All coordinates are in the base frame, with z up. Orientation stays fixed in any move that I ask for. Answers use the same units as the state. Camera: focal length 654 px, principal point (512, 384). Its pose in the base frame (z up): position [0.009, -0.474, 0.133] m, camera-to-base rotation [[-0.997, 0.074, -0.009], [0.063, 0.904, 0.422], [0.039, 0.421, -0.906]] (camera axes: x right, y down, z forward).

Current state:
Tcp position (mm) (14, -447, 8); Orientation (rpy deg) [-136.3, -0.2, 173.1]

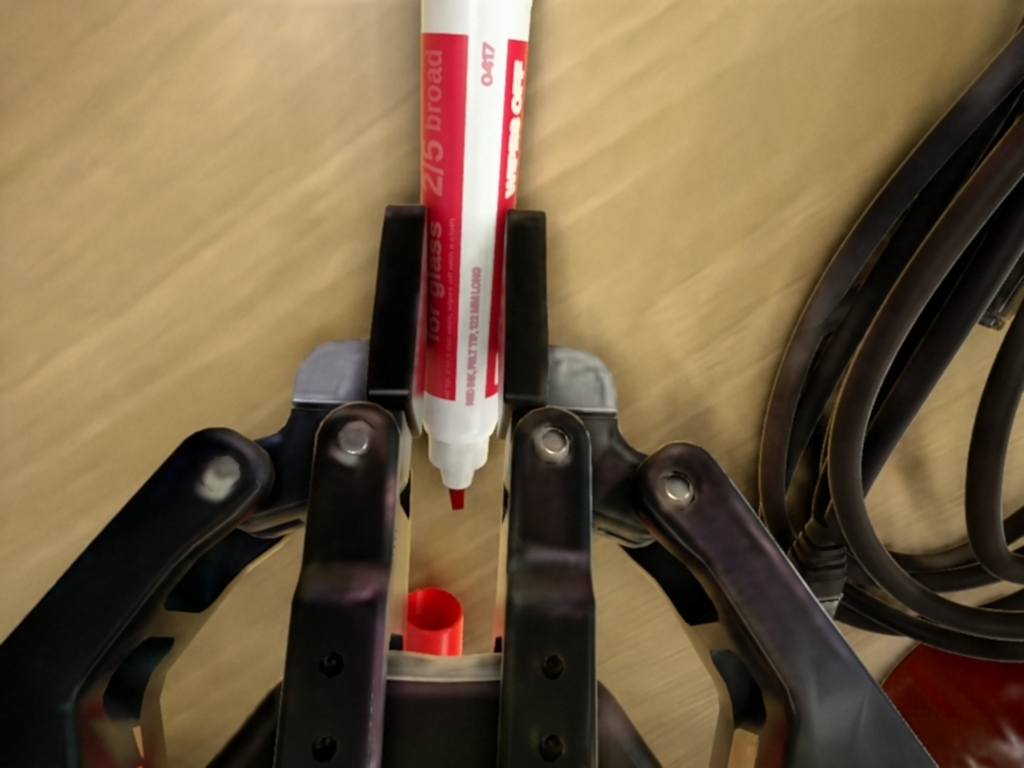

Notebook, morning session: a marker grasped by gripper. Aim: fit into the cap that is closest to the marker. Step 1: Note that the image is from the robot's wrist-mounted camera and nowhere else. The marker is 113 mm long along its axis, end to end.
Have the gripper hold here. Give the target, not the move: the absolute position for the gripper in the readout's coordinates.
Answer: (14, -447, 8)
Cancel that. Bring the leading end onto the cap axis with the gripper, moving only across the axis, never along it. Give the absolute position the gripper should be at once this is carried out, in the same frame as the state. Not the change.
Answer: (17, -448, 9)
